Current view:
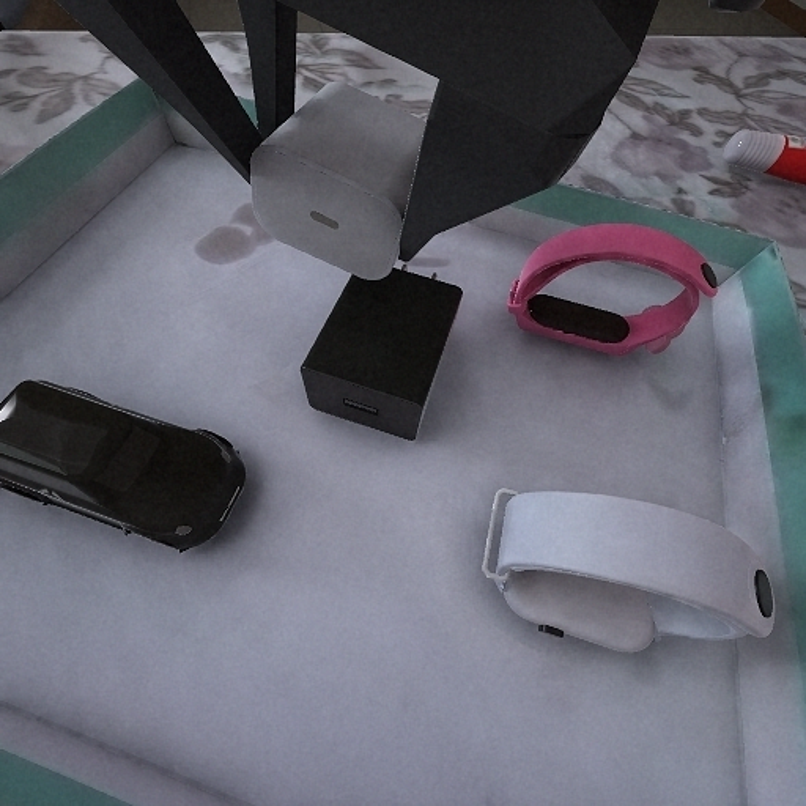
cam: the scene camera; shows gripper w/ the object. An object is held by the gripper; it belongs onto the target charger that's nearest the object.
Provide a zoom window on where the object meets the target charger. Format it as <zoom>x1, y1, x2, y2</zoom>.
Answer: <zoom>90, 30, 520, 460</zoom>
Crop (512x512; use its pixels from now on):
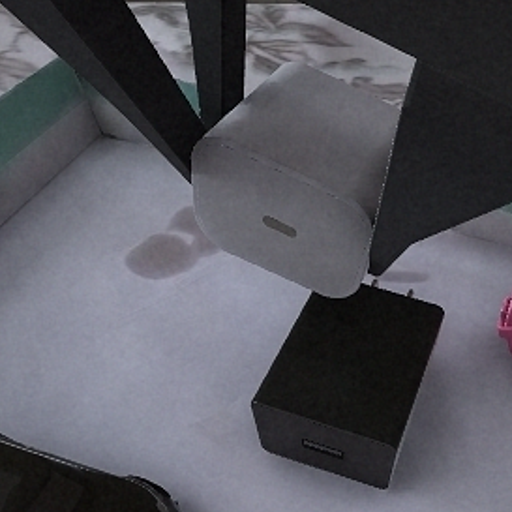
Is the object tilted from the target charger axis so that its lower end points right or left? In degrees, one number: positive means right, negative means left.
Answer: -11
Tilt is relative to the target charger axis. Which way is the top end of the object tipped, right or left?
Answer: It's tipped right.
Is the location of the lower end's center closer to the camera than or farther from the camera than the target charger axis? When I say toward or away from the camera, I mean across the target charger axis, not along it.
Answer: farther
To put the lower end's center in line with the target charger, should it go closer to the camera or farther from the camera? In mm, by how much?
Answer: 28.3 mm closer
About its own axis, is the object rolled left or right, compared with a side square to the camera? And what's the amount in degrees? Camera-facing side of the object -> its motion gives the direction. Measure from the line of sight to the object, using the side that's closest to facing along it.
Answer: 16° left
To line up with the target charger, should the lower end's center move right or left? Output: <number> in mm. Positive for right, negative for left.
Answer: 13.3
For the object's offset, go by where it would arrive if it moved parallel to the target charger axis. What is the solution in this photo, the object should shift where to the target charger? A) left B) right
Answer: B
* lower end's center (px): (305, 228)
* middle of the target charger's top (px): (354, 349)
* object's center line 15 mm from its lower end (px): (314, 177)
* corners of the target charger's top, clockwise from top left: (323, 270), (445, 306), (393, 447), (249, 399)
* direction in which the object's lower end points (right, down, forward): [-0.26, 0.47, 0.84]
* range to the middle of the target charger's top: 13.9 cm
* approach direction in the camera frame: [-0.07, 0.48, 0.87]
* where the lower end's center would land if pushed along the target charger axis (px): (308, 276)
